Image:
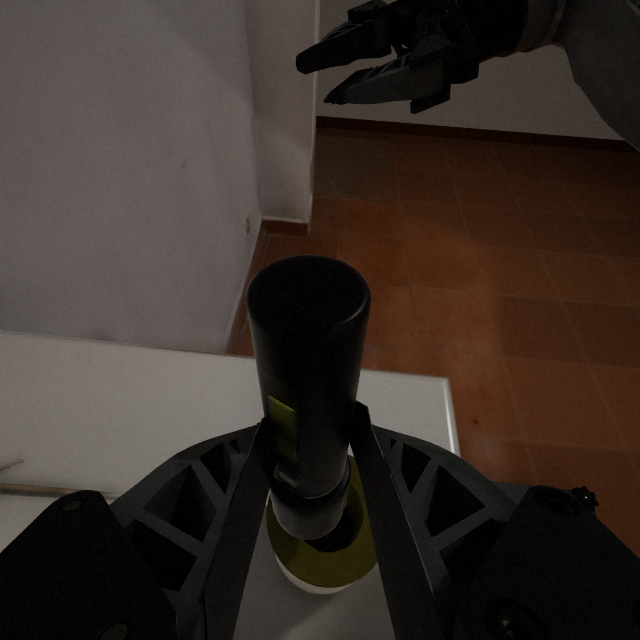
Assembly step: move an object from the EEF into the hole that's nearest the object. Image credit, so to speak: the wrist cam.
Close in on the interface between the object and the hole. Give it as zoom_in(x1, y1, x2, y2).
zoom_in(160, 340, 410, 590)
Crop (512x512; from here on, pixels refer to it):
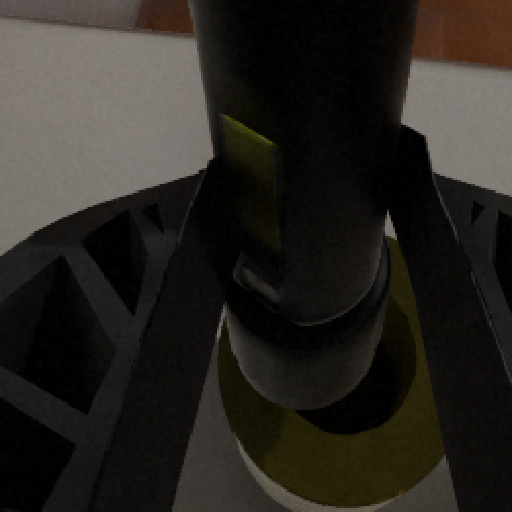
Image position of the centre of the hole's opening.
[345, 351]
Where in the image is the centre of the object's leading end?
[305, 330]
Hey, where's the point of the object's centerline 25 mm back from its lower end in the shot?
[305, 281]
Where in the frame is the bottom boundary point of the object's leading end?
[303, 411]
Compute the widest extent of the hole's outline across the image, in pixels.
159
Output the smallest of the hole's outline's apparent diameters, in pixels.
141
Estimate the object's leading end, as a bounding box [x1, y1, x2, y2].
[232, 259, 376, 410]
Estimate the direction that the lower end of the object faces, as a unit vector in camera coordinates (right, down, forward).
[-0.02, 0.71, 0.70]
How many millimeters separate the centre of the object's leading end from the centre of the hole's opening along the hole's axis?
Hard to tell when looking along the axis: roughly 9 to 30 mm. A look from the side would settle it.
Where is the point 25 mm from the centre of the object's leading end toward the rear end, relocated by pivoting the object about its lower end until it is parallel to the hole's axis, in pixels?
[308, 297]
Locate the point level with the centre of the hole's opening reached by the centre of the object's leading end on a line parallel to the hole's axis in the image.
[303, 351]
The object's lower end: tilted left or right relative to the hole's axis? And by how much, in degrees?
1 degree right
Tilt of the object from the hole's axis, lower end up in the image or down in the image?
Down
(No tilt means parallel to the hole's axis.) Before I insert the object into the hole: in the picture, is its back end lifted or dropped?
Lifted
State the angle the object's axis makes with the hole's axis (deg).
7
